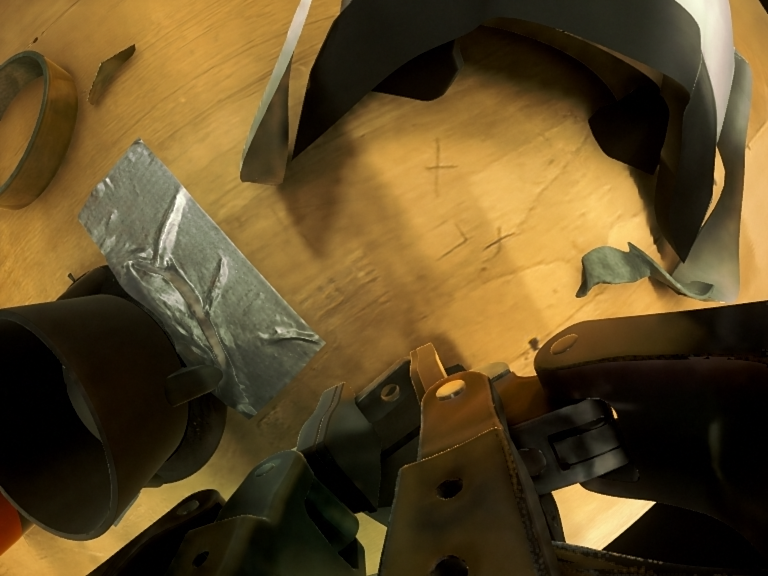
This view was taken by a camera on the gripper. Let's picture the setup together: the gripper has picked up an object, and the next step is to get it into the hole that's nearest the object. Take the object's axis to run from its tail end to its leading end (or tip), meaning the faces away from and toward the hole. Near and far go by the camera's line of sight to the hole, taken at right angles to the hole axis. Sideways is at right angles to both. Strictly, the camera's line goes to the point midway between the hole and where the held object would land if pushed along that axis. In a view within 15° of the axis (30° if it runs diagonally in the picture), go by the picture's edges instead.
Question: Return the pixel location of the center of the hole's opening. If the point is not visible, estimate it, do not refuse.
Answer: [413, 433]
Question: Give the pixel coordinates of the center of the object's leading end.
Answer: [399, 400]
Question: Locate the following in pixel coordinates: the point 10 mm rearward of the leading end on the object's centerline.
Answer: [378, 379]
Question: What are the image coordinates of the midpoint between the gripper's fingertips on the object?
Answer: [393, 397]
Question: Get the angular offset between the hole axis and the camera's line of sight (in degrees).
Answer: 48.9 degrees
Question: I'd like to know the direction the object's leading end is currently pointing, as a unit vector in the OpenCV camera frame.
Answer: [0.59, 0.73, 0.34]
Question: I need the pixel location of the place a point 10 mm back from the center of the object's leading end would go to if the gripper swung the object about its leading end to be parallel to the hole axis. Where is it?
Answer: [378, 380]
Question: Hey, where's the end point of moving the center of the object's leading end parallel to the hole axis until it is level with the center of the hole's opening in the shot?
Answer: [417, 419]
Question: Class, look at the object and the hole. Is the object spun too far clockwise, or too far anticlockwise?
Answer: anticlockwise
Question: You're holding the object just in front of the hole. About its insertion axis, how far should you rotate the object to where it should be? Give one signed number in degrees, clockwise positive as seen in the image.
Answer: +4.8°
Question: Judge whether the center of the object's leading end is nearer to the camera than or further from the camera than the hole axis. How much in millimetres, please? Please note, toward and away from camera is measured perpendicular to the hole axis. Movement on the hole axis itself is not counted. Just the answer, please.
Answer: Further, 4 mm
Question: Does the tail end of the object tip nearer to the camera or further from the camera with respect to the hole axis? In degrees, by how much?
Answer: Further, 1.5 degrees
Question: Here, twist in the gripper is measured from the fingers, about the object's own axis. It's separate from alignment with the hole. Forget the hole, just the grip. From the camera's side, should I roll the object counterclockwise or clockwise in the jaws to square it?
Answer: clockwise
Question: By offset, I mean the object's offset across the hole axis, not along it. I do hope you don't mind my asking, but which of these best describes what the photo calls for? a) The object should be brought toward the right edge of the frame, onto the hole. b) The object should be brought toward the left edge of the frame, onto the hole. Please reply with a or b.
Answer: b
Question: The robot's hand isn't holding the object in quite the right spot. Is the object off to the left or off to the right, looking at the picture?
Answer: It's off to the right.
